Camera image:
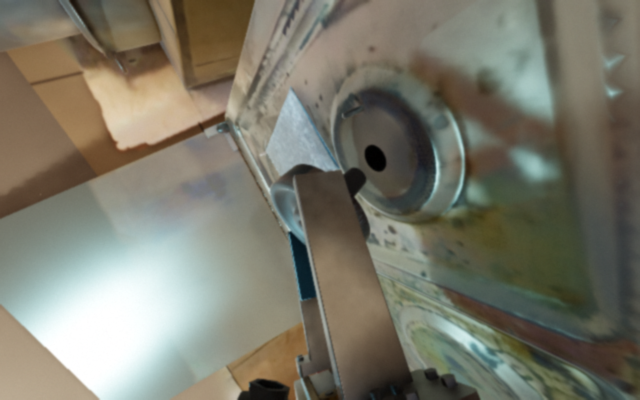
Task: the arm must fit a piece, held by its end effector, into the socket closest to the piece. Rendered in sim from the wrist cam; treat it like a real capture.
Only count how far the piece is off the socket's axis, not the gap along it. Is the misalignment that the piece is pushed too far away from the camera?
No
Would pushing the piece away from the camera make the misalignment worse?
No
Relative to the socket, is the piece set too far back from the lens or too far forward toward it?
Too far forward toward the lens, 2.3 mm.
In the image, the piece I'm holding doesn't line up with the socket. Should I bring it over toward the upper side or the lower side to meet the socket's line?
upper
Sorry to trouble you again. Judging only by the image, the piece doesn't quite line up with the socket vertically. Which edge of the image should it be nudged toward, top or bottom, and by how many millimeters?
Top, 4.3 mm
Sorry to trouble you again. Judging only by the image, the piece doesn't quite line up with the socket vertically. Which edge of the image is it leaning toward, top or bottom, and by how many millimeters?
Bottom, 4.3 mm
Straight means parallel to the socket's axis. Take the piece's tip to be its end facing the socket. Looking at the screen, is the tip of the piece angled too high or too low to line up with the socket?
Too high
